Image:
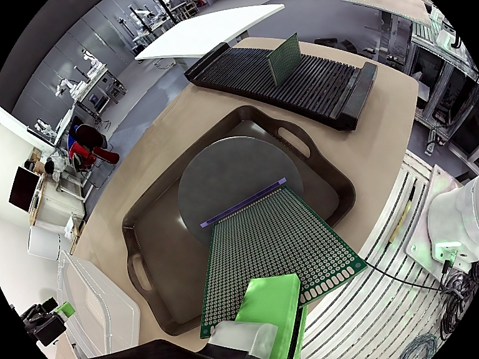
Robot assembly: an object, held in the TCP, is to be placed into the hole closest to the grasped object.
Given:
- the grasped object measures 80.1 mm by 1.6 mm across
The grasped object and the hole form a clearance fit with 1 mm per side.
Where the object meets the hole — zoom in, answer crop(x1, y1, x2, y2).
crop(160, 100, 340, 280)
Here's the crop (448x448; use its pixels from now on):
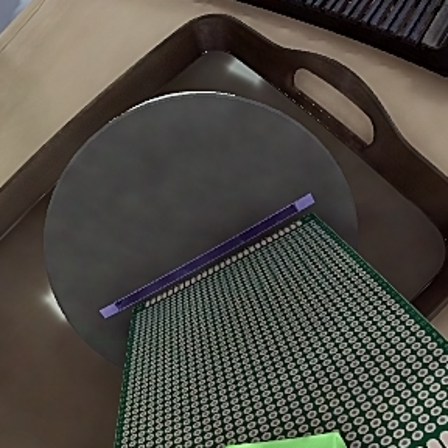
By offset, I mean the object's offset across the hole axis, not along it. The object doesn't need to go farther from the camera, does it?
No, it doesn't.
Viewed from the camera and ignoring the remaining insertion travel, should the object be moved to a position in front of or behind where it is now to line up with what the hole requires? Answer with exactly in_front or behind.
in_front
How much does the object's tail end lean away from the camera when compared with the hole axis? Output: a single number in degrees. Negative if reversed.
-1
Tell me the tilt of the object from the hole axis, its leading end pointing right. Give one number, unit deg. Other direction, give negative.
-1
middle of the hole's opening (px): [204, 259]
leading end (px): [222, 263]
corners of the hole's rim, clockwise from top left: [114, 303], [294, 203], [298, 210], [119, 310]
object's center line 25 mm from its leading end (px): [230, 291]
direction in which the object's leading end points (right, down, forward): [-0.06, -0.24, 0.97]
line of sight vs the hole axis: 23°
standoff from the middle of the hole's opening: 1.6 mm
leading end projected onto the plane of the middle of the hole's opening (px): [222, 261]
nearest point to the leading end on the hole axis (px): [204, 261]
